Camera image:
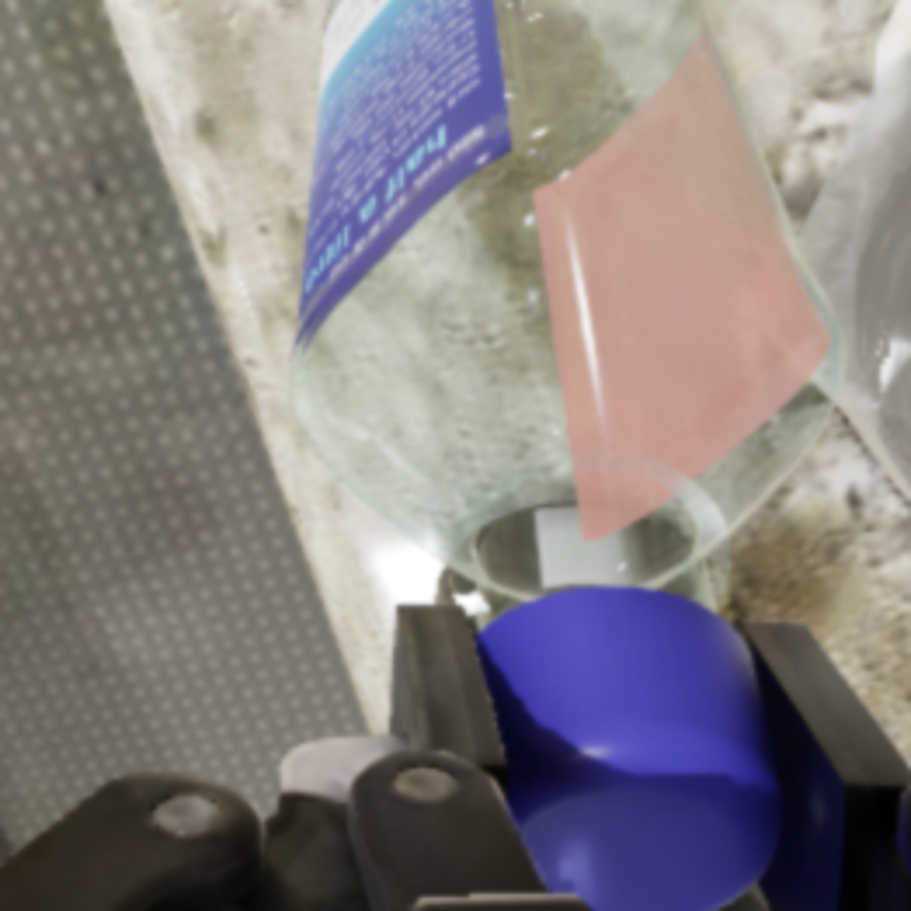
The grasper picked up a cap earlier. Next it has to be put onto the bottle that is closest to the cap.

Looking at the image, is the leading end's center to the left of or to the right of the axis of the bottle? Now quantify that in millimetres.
1 mm left

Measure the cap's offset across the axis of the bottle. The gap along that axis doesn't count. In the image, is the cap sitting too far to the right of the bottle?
No

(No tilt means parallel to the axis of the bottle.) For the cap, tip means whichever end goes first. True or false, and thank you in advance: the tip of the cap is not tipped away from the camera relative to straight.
True

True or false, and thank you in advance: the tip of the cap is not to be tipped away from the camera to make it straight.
False

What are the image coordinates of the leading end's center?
(600, 687)

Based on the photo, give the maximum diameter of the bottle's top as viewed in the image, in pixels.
246

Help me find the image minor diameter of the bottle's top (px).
169

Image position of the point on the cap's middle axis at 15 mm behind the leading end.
(620, 812)

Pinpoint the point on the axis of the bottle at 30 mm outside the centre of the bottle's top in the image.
(638, 909)

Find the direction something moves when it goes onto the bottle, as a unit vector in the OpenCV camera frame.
[0.06, -0.55, 0.83]

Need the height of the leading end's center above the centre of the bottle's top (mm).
4

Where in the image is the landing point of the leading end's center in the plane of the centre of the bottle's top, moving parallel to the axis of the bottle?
(596, 660)
